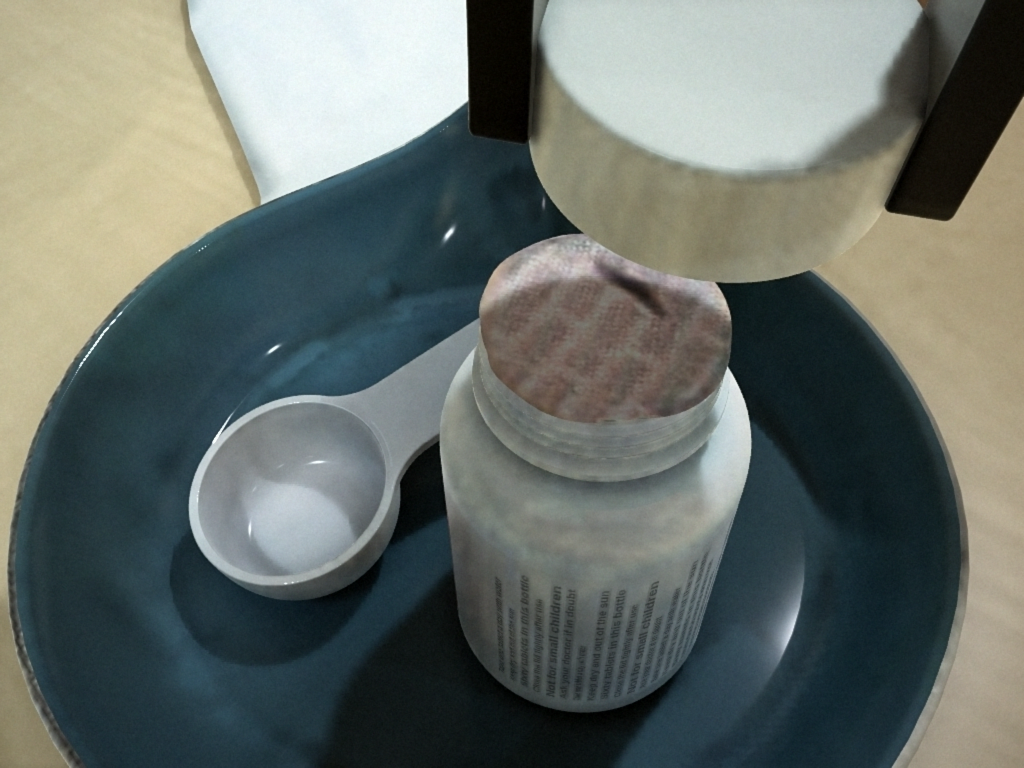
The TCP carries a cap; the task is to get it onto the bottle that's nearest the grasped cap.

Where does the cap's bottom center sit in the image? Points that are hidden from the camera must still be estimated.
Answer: (709, 141)

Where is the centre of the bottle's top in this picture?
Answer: (602, 320)

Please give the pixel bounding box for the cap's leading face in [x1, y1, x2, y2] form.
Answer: [528, 22, 891, 284]

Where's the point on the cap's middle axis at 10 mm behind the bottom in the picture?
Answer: (725, 76)

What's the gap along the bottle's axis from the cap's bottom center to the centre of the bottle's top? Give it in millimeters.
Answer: 30 mm

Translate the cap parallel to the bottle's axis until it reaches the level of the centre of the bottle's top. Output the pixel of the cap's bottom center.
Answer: (679, 306)

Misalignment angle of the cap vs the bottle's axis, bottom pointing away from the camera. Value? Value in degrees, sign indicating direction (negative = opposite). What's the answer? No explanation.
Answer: 6

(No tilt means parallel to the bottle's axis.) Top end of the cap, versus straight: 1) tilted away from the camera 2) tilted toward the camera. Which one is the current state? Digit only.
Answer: 2

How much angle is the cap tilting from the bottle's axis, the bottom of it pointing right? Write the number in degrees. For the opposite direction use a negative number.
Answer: -3

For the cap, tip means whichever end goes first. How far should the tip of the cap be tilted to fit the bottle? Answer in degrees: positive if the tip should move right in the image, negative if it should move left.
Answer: +3°

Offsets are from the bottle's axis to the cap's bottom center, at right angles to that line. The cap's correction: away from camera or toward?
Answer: Toward the camera.

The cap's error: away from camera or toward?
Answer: Away from the camera.
